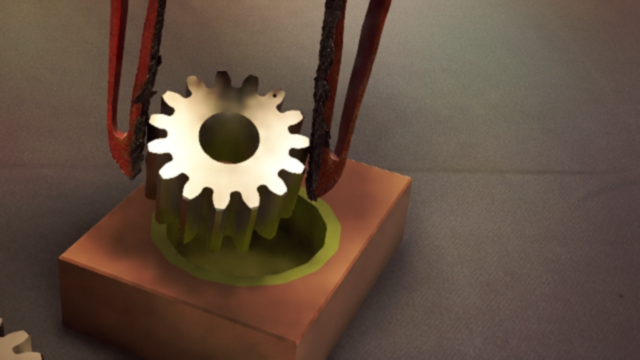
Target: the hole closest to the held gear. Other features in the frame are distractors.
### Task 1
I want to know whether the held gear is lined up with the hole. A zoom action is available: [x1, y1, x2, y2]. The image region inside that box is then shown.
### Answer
[90, 10, 420, 340]
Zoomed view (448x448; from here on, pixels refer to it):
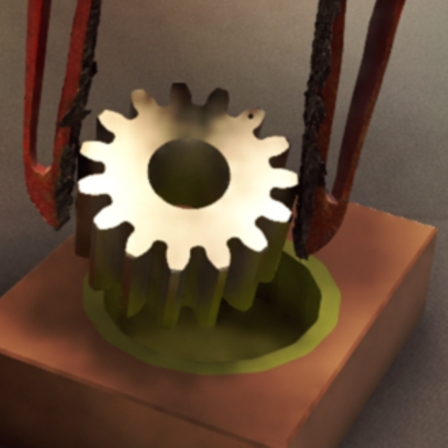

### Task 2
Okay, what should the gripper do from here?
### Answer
Tilt the held gear's top 4° to the left and 27° further from the camera, pivoting on its leading end. Shift the held gear 8 mm to the right and 2 mm nearer to the camera. Then guide it straight in.
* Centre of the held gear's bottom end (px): (178, 237)
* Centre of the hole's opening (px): (212, 292)
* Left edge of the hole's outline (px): (101, 287)
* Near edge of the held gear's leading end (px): (168, 331)
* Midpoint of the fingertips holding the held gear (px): (178, 240)
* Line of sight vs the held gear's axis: 29°
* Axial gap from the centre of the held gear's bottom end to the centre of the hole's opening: 12 mm
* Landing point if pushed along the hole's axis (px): (176, 286)
